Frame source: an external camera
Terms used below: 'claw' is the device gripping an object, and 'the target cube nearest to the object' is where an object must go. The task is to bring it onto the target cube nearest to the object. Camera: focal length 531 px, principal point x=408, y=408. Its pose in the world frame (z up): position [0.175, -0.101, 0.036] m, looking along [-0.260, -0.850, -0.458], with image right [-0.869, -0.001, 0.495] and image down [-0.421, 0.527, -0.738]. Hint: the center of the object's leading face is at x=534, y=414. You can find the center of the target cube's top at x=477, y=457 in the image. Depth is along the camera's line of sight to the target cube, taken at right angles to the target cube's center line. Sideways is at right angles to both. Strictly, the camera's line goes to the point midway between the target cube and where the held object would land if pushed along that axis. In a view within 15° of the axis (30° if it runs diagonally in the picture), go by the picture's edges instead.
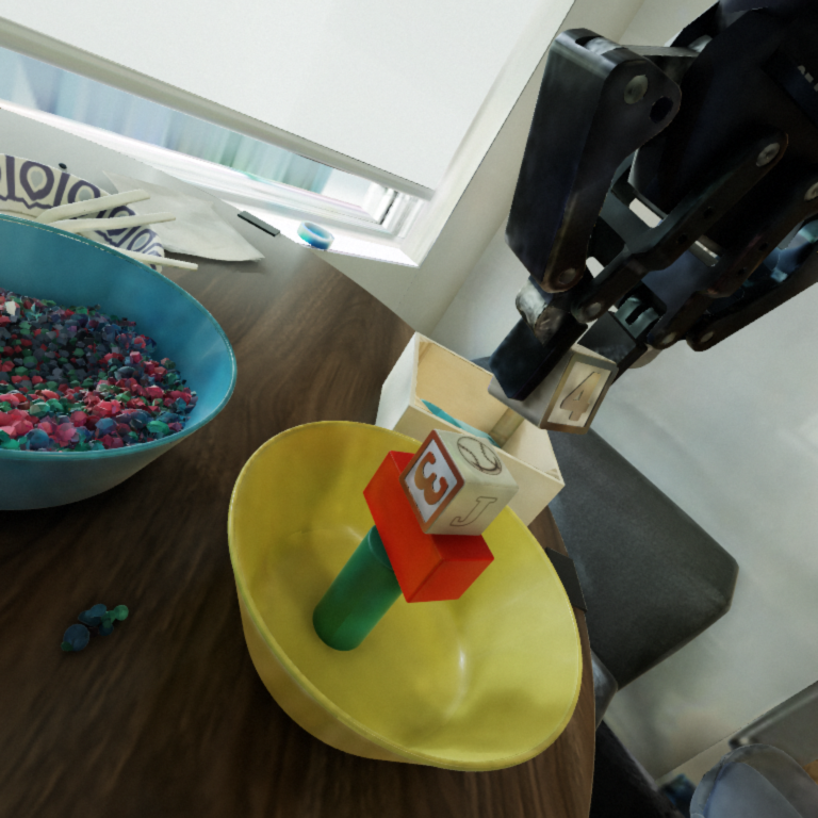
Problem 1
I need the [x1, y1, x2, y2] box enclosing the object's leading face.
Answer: [485, 392, 585, 435]
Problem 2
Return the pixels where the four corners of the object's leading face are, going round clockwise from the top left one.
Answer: x=485, y=392, x=532, y=401, x=585, y=435, x=538, y=429
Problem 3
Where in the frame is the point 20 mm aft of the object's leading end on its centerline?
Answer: x=557, y=367
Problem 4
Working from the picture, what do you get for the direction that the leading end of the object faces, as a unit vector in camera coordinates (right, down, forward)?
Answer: [-0.36, 0.88, 0.30]
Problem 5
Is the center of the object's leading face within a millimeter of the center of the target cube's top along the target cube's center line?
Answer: No
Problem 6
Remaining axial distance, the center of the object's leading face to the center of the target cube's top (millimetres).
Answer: 25 mm
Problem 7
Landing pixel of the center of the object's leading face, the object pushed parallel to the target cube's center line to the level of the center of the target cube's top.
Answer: x=498, y=457
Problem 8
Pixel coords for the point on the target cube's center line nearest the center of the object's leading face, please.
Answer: x=513, y=411
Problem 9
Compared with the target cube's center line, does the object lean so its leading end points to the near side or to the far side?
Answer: Near side
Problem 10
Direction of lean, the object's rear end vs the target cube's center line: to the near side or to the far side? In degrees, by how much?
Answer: Far side, 7.0°
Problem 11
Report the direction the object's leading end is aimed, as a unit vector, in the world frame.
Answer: [-0.14, 0.21, -0.97]
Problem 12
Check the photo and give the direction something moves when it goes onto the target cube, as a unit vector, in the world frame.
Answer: [0.00, 0.00, -1.00]
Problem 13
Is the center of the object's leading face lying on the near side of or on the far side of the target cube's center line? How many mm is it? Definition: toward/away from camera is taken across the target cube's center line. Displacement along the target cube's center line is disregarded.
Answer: Far side, 12 mm
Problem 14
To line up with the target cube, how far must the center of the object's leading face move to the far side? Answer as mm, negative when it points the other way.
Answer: -12
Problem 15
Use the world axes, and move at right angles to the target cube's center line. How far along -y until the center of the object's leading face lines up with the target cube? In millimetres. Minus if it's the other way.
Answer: -8
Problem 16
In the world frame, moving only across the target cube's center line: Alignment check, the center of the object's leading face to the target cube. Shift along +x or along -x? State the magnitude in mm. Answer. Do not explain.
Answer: +x, 12 mm
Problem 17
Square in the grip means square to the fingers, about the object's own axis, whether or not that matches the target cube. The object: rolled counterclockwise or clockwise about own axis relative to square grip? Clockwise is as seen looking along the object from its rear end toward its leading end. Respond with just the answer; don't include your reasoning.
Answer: Counterclockwise
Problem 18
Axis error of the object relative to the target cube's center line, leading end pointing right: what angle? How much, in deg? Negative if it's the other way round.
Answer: 12.9
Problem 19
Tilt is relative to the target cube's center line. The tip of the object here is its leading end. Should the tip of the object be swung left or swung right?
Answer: It should be swung left.
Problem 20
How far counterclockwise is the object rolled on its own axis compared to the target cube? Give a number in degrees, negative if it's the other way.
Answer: 3.3
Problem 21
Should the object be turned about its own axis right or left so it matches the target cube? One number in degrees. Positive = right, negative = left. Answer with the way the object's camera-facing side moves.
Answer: -3.3
